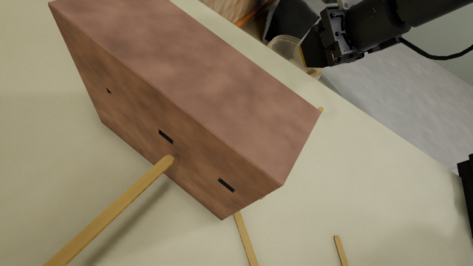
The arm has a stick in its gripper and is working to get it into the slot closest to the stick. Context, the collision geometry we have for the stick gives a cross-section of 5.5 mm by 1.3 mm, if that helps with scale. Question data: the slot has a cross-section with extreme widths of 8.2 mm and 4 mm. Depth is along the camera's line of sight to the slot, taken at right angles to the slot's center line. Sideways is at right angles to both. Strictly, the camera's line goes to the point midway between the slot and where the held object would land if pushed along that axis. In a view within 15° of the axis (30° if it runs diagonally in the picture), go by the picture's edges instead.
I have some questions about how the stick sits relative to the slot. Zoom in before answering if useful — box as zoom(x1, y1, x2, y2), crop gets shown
zoom(120, 100, 240, 220)
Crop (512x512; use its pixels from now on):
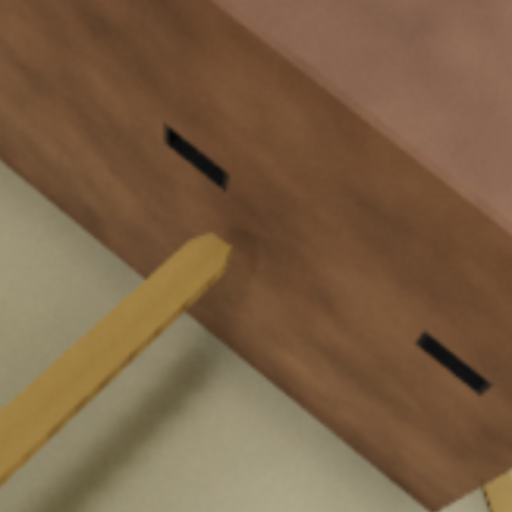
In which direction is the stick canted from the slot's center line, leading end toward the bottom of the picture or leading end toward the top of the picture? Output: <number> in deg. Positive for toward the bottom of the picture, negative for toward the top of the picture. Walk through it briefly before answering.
Leading end at (222, 242)
20 mm back along its center line: (77, 376)
If it were straight, that would be at (80, 378)
The difference has a component of 3.5 px toward the top of the picture
At about 9.97 px/mm, that's 3.5 / 9.97 = 0.4 mm
Its rear end leans asin(0.4 / 20) = 1° that way, so its leading end points toward the bottom of the picture
Final answer: 1
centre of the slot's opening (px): (195, 158)
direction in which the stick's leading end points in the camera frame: [0.56, -0.62, 0.55]
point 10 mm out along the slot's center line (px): (129, 215)
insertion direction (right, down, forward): [0.54, -0.62, 0.57]
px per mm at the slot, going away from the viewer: 3.1
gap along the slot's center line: 5.1 mm
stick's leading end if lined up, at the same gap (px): (162, 186)
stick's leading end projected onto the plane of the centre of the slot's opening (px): (253, 212)
